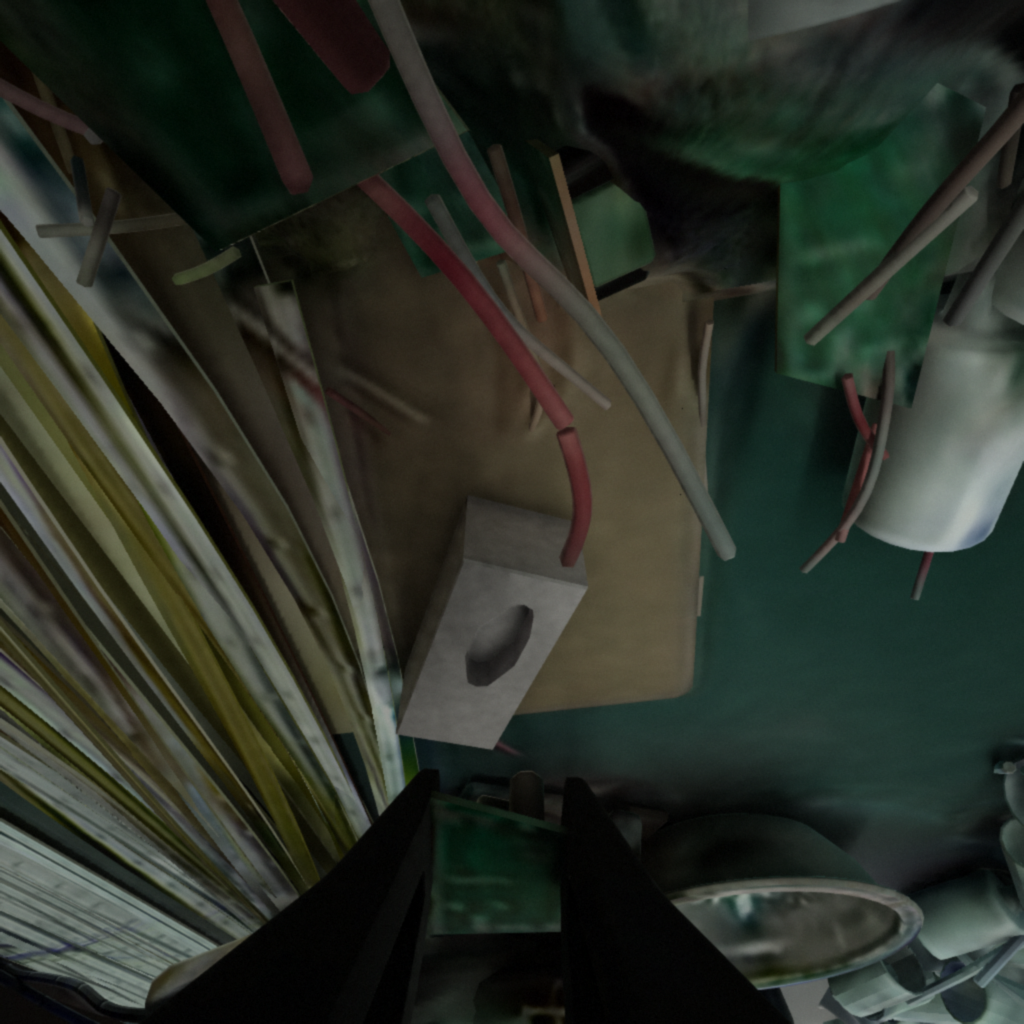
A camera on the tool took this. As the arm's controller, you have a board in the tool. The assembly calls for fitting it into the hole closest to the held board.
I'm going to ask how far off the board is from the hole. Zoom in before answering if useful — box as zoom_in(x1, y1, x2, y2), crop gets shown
zoom_in(290, 570, 710, 990)
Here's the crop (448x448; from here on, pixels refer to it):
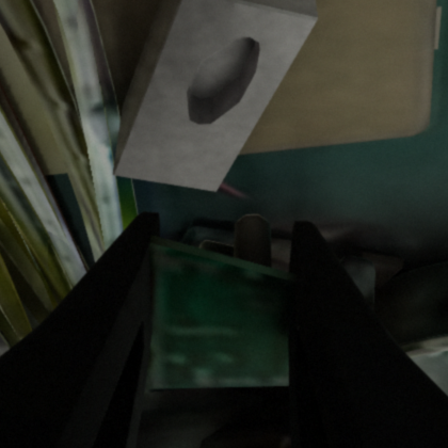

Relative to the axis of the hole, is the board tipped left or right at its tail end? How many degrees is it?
Right, 1°

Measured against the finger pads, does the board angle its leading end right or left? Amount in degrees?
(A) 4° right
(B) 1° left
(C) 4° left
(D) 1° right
C

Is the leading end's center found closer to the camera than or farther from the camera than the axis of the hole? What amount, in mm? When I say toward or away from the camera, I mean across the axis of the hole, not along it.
Closer, 0.3 mm

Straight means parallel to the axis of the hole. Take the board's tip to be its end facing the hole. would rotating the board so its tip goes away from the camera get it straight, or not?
no
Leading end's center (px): (222, 263)
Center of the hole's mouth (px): (220, 83)
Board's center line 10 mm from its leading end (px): (223, 324)
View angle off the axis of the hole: 52°
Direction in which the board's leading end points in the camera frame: [-0.03, -0.51, 0.86]
